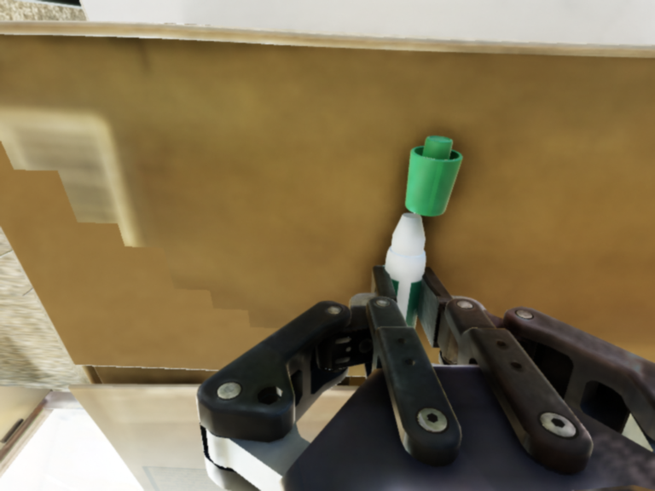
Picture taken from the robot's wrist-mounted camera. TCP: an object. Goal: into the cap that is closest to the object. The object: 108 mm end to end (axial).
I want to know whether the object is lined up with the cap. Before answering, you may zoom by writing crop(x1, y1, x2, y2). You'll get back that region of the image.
crop(330, 170, 480, 320)
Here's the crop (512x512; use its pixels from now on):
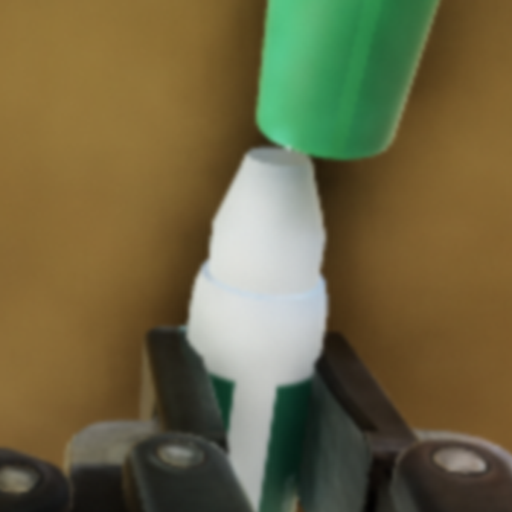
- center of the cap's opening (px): (323, 129)
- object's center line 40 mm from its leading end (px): (241, 428)
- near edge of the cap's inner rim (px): (319, 154)
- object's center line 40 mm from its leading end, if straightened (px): (230, 403)
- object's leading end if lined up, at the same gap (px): (313, 175)
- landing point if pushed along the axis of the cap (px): (287, 111)
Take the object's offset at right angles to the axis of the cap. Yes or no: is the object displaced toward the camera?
No
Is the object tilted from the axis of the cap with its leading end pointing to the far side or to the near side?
far side
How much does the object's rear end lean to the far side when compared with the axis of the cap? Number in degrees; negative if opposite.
-8.6
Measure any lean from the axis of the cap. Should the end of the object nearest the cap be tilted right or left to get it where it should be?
right
